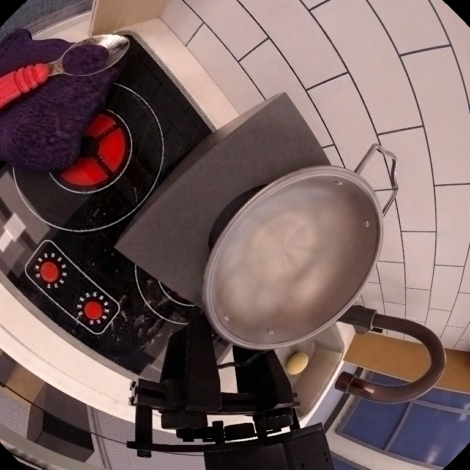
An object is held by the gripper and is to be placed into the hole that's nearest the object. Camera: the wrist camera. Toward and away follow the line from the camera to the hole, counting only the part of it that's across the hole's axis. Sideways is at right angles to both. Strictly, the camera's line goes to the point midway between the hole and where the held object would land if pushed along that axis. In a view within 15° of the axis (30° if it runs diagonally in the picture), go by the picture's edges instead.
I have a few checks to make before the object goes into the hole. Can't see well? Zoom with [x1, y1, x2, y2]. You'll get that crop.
[180, 100, 450, 370]
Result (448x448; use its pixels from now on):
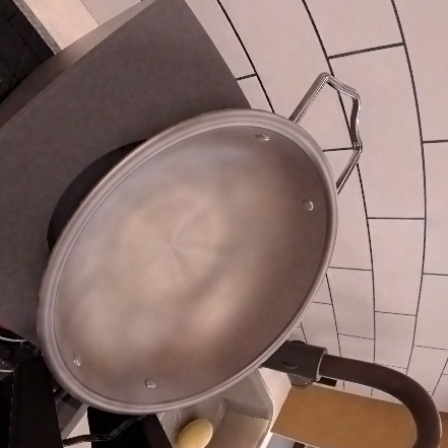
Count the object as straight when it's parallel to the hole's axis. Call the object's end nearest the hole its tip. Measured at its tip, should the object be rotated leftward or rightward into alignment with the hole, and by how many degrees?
Rightward, 11°
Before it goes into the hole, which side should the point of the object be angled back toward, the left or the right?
It should be angled back toward the right.
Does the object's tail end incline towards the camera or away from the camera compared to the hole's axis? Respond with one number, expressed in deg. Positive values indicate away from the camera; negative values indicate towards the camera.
-1
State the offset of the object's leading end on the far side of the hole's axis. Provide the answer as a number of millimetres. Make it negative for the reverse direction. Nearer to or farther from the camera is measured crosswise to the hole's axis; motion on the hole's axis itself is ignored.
-1.4
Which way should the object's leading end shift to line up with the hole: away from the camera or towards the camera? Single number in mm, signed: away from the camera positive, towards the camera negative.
1.4
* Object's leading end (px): [170, 244]
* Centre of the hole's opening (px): [156, 242]
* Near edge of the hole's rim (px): [108, 152]
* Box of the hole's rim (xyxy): [46, 137, 253, 318]
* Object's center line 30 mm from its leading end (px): [219, 293]
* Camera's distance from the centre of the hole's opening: 12.7 cm
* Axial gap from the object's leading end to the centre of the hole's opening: 6.2 mm
